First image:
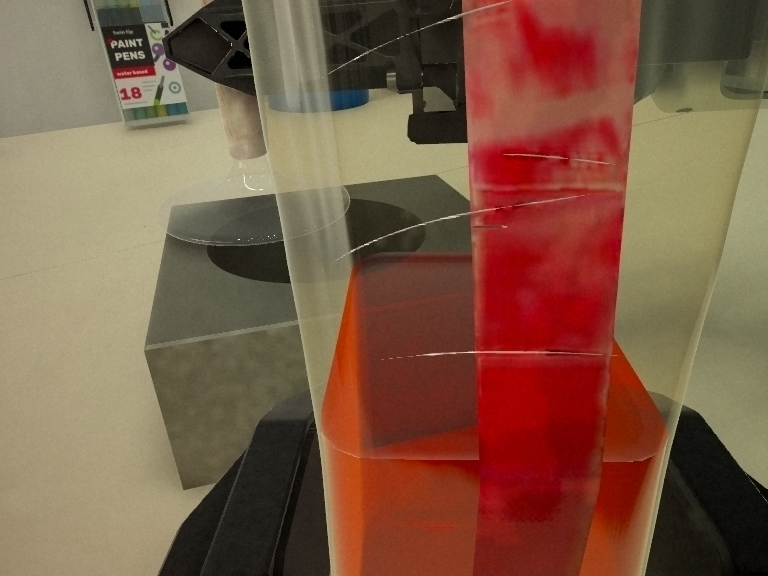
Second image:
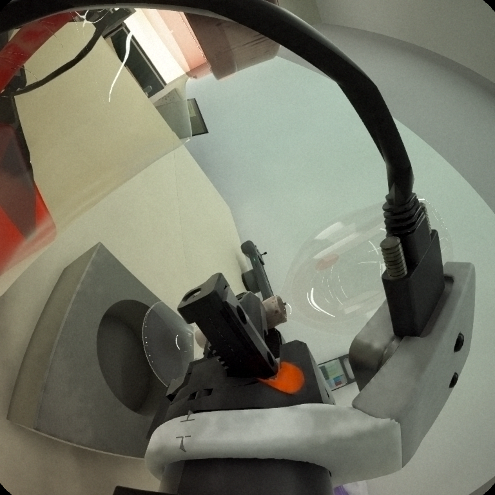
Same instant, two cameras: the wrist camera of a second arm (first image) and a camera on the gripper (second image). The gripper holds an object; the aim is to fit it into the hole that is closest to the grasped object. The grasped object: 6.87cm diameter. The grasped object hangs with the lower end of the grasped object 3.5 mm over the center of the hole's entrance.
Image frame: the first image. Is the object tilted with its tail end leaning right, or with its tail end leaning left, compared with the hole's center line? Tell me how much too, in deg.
Right, 1 deg
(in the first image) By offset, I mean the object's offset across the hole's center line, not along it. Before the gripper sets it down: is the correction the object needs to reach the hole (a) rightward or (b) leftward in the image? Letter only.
a
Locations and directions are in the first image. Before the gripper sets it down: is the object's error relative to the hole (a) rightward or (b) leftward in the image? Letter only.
b
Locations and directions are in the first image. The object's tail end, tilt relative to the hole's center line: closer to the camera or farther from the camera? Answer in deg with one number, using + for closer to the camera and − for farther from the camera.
+2
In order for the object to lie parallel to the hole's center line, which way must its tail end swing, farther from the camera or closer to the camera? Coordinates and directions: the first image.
Farther
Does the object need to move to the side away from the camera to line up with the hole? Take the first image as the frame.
No
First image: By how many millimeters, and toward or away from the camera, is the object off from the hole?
24.4 mm away from the camera.
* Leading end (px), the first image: (256, 206)
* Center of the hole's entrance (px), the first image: (318, 233)
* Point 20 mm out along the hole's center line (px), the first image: (312, 175)
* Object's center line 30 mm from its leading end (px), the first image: (244, 123)
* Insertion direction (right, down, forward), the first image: [0.04, 0.88, 0.47]
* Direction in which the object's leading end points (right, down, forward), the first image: [0.02, 0.87, 0.49]
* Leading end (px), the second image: (178, 347)
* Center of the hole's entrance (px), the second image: (146, 356)
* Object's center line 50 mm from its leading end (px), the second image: (240, 324)
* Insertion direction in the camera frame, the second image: [-0.90, 0.42, 0.16]
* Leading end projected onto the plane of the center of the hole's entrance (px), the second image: (174, 348)
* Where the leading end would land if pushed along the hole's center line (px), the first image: (257, 215)
